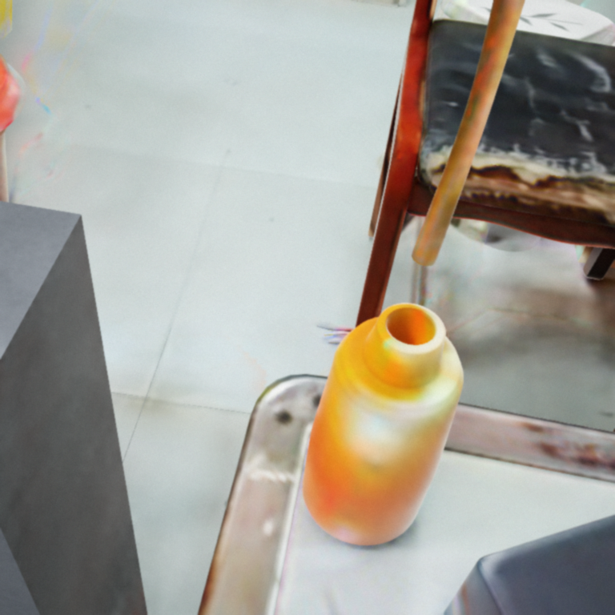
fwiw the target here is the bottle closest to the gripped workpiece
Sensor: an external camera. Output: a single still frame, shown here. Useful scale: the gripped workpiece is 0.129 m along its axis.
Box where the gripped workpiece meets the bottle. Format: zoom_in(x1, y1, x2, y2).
zoom_in(300, 150, 530, 380)
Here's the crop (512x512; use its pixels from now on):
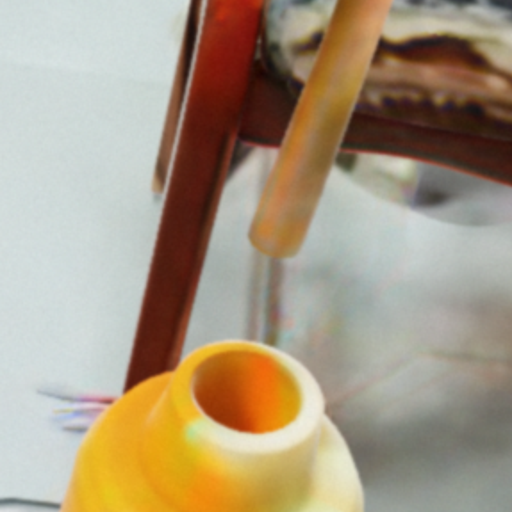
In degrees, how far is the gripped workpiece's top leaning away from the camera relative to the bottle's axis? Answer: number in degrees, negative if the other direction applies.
-1
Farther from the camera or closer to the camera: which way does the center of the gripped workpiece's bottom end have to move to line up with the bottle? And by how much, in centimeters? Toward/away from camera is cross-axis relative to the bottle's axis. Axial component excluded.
0.03 cm closer
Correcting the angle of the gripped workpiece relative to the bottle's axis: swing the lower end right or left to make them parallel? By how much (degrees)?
2° right
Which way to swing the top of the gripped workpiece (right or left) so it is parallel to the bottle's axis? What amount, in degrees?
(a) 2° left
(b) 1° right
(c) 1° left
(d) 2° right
a
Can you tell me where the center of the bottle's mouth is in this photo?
(247, 392)
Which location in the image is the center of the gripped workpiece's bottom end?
(273, 244)
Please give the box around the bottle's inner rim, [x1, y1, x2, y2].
[193, 352, 302, 433]
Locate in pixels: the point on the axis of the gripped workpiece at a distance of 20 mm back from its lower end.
(316, 117)
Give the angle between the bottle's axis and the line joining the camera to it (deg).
44
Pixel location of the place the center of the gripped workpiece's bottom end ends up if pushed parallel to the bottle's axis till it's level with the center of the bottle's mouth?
(231, 385)
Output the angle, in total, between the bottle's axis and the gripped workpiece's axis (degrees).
2
